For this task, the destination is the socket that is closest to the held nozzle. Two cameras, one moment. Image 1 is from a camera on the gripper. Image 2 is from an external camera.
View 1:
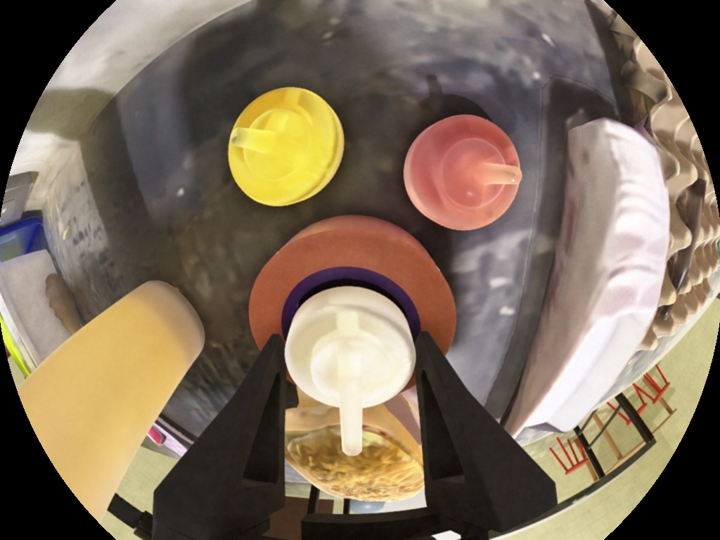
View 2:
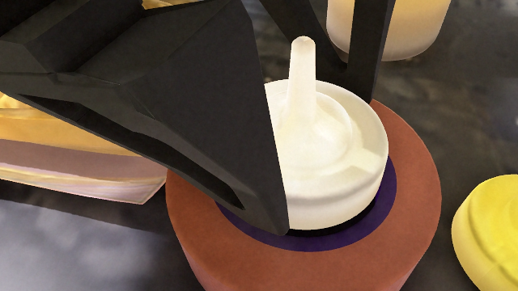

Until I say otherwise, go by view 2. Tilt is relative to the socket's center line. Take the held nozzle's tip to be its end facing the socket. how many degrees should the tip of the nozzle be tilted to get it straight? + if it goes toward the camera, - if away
+4°

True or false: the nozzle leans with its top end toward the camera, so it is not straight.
True

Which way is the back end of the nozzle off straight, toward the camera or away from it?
Toward the camera, by 4°.
